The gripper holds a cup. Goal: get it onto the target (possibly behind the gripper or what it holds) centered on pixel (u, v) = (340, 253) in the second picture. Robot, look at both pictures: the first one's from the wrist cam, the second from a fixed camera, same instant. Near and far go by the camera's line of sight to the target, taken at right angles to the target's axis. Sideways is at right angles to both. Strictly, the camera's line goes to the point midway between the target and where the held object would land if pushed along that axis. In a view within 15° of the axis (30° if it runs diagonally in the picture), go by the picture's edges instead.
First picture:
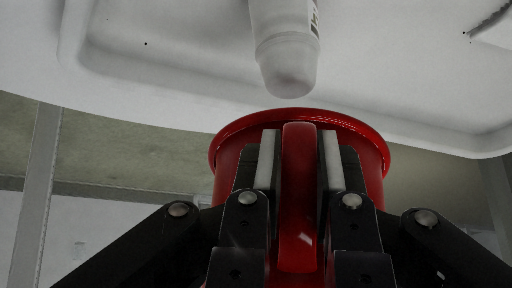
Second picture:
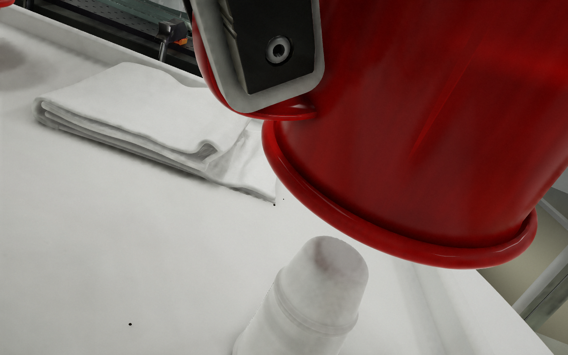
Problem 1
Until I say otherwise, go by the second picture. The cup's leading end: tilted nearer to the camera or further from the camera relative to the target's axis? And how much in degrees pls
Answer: Further, 12 degrees
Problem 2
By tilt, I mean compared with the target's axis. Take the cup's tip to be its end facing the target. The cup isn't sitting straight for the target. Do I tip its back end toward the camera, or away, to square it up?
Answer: Away
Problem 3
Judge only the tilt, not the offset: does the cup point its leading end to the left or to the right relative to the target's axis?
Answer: Right
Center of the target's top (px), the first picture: (291, 90)
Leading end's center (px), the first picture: (297, 159)
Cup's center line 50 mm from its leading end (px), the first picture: (295, 253)
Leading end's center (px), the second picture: (390, 164)
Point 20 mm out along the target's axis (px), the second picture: (363, 213)
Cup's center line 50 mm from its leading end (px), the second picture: (464, 12)
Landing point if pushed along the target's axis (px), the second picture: (340, 253)
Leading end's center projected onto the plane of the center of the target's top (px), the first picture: (291, 90)
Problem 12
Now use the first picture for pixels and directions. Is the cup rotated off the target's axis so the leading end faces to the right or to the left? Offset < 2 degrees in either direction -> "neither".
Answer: Right
